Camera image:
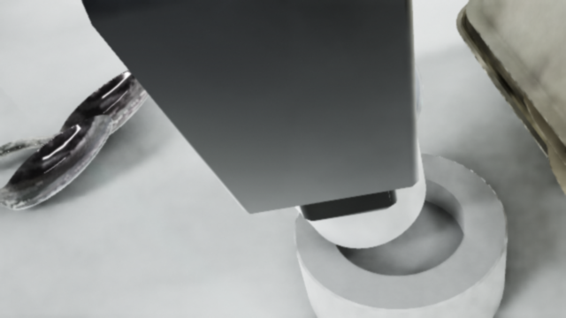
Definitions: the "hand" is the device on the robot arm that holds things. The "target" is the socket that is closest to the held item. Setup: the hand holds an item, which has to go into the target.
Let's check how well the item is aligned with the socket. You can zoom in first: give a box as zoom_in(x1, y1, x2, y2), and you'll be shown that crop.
zoom_in(200, 28, 490, 318)
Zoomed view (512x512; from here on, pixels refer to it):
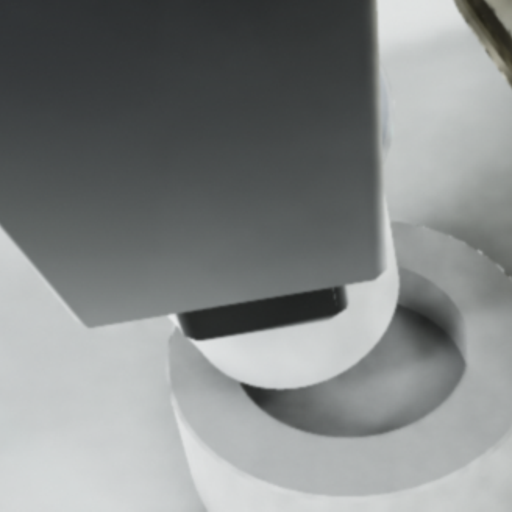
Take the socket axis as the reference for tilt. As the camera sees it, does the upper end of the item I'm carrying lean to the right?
No
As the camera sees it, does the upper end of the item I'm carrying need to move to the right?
Yes
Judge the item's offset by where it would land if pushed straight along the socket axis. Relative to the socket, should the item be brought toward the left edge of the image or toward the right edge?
It should be brought toward the right edge.
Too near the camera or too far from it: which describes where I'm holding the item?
Too far from it.
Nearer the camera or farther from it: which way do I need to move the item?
Nearer the camera.
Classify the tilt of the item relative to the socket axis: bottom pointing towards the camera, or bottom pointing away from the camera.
away
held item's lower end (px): (291, 293)
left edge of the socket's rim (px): (230, 355)
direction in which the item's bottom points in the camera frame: [0.35, 0.56, 0.75]
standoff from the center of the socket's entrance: 5.8 mm
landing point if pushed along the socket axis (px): (294, 316)
